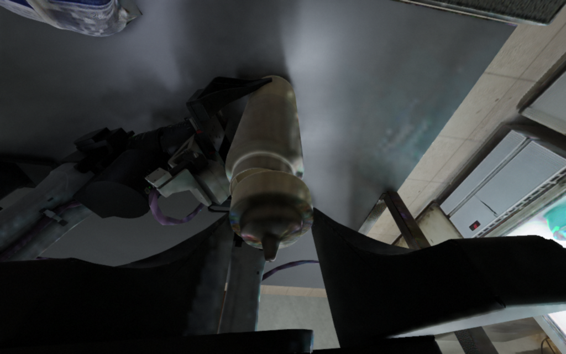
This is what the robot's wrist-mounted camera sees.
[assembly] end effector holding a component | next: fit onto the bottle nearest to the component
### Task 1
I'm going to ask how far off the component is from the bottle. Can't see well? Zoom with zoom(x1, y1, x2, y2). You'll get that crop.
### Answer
zoom(170, 110, 340, 280)
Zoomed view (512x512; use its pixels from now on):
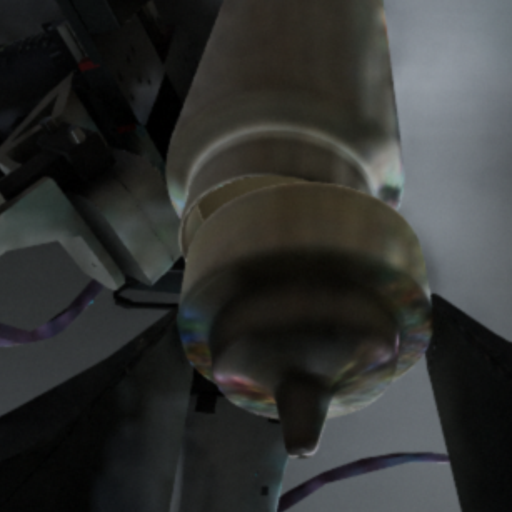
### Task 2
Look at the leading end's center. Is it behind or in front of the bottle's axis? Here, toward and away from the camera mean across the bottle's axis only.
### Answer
In front
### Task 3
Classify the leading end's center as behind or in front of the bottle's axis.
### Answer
In front
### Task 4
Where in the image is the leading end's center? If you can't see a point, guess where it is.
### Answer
(306, 270)
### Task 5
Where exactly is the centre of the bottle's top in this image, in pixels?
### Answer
(278, 250)
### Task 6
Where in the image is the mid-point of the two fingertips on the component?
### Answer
(306, 294)
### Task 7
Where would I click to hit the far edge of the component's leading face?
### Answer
(298, 340)
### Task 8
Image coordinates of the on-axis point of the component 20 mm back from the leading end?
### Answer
(307, 336)
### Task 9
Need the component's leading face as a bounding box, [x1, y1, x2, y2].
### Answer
[186, 180, 422, 340]
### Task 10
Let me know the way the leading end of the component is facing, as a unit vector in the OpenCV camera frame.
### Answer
[-0.05, -0.66, 0.75]
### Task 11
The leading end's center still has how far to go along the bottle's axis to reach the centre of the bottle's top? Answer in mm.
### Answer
9.0 mm
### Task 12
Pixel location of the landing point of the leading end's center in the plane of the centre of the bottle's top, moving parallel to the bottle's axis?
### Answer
(308, 245)
